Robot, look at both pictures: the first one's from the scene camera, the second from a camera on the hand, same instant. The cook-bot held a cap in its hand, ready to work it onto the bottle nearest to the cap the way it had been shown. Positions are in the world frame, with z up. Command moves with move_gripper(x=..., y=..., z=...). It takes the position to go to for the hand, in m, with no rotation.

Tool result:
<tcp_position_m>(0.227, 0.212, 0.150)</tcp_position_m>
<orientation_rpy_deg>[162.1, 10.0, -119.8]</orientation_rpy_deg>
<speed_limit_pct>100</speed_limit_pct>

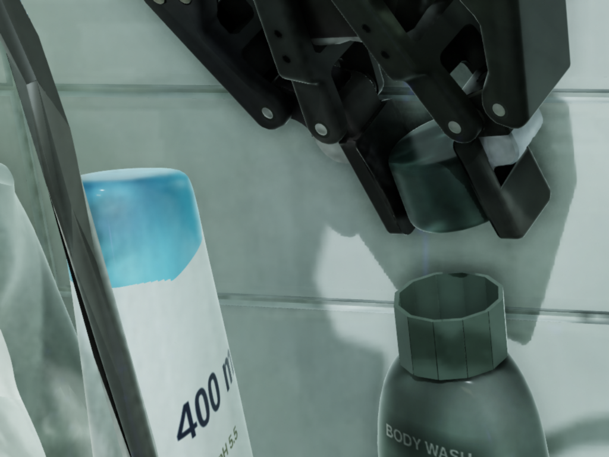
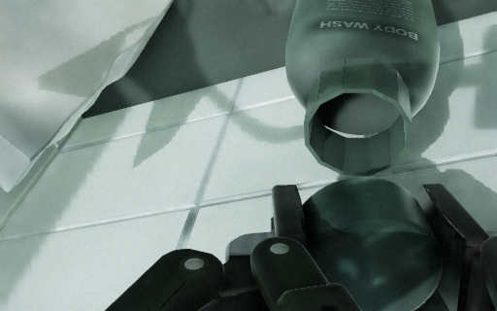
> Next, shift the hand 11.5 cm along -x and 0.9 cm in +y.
move_gripper(x=0.112, y=0.221, z=0.150)
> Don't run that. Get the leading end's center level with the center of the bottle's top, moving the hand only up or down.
move_gripper(x=0.227, y=0.212, z=0.128)
